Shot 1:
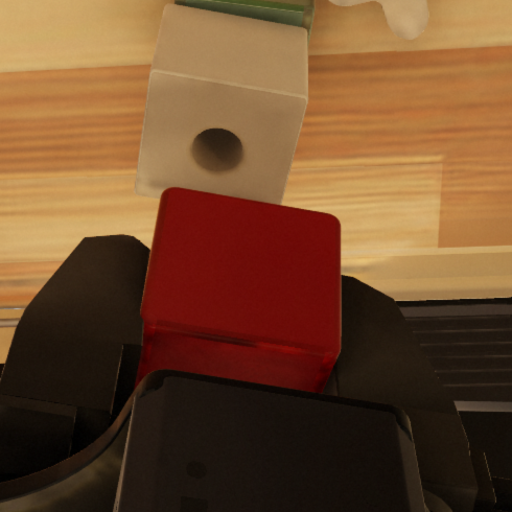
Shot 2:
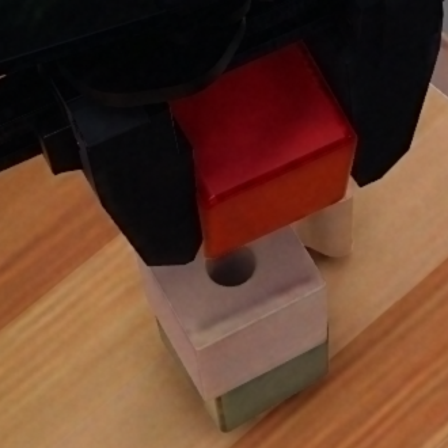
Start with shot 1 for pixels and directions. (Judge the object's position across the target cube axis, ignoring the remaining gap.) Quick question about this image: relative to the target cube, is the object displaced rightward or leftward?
It's displaced rightward.

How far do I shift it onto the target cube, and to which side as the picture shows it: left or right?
5.2 mm to the left

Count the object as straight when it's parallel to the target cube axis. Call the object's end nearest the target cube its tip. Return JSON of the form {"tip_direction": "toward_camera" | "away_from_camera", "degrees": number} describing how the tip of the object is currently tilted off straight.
{"tip_direction": "toward_camera", "degrees": 9}
